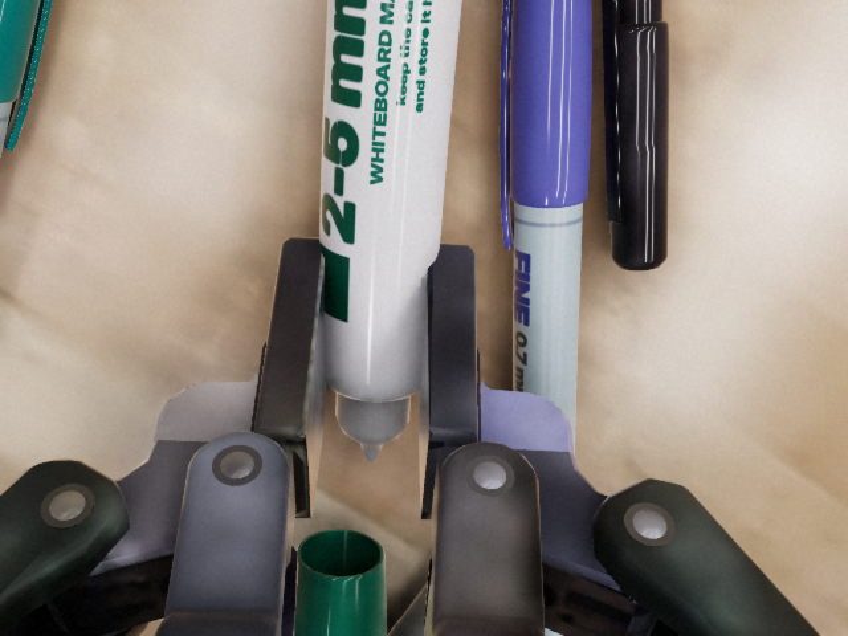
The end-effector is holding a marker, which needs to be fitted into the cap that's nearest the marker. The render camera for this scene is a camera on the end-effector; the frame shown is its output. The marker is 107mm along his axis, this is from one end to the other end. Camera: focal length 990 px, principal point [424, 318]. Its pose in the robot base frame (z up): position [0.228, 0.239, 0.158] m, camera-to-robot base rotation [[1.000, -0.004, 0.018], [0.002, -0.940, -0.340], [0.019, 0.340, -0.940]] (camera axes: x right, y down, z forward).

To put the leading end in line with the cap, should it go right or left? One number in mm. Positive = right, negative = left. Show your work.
Leading end at [370, 460], cap at [340, 553]
Gap along the axis ≈ 20.1 mm
Pushed straight in, it lands at [363, 564]
Its miss has a component of 23.3 px right
Scale that way ≈ 5.81 px/mm
Offset = 23.3 / 5.81 = 4.0 mm
=> -4.0

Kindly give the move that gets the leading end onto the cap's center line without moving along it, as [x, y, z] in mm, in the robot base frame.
[-4.0, 0.3, -2.9]

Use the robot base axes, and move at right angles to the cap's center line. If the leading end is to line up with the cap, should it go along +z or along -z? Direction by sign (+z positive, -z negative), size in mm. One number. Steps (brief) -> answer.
Move right ≈ -4.0 mm, along [1.00, -0.08, -0.01]
Move to the far side ≈ 3.0 mm, along [-0.01, 0.01, -1.00]
z: -4.0 × -0.01 + 3.0 × -1.0 = -3.0 mm
=> -3.0

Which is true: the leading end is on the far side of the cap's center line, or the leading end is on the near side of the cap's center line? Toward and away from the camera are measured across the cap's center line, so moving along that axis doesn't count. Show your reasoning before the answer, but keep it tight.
Leading end at [370, 460], cap at [340, 553]
Gap along the axis ≈ 20.1 mm
Pushed straight in, it lands at [363, 564]
Its miss has a component of 9.8 px to the near side
Scale that way ≈ 3.33 px/mm
Offset = 9.8 / 3.33 = 2.9 mm
=> near side

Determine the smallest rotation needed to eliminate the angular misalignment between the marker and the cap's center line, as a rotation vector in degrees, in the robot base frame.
[-5, 0, -1]

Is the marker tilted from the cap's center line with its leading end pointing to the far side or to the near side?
far side

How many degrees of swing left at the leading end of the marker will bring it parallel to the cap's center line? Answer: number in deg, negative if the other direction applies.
1
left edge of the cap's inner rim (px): [299, 550]
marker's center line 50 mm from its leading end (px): [388, 165]
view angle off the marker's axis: 57 deg
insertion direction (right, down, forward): [-0.08, 0.94, 0.34]
